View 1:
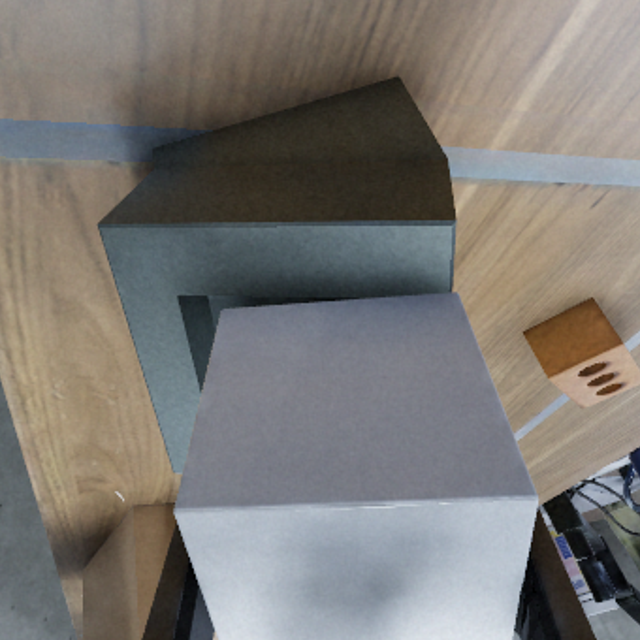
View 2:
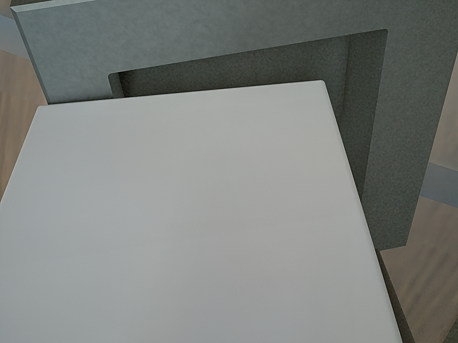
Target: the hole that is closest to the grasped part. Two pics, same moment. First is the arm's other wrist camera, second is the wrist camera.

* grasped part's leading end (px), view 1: [344, 387]
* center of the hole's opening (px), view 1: [292, 382]
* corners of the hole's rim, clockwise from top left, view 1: [176, 295], [396, 299], [396, 460], [213, 445]
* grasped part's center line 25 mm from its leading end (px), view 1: [348, 452]
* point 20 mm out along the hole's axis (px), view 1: [280, 428]
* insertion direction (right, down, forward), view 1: [0.19, -0.53, 0.83]
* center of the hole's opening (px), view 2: [256, 156]
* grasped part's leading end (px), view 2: [197, 191]
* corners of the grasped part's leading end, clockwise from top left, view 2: [36, 104], [324, 78], [315, 256], [107, 272]
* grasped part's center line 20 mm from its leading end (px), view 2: [196, 251]
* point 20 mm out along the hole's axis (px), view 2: [273, 209]
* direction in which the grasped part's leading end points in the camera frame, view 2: [-0.03, -0.69, 0.73]
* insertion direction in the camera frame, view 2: [-0.18, -0.68, 0.71]
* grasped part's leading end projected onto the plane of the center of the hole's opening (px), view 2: [194, 177]
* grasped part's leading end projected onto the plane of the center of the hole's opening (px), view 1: [346, 375]
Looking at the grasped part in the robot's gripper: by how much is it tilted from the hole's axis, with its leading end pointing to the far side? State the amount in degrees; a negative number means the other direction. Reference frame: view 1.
1
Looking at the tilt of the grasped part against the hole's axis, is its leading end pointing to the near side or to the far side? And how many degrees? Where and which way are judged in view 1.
1 deg to the far side
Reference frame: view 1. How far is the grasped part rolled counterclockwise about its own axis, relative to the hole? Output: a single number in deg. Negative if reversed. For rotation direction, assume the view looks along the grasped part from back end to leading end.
1
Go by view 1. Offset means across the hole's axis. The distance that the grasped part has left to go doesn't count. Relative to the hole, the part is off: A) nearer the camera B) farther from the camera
A
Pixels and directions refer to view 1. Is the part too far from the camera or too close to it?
Too close to the camera, by 7.7 mm.
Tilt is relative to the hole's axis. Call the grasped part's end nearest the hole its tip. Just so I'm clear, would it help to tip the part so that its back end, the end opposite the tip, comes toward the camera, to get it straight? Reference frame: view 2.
No
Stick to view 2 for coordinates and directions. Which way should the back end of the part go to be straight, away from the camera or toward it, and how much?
Away from the camera, 2 degrees.
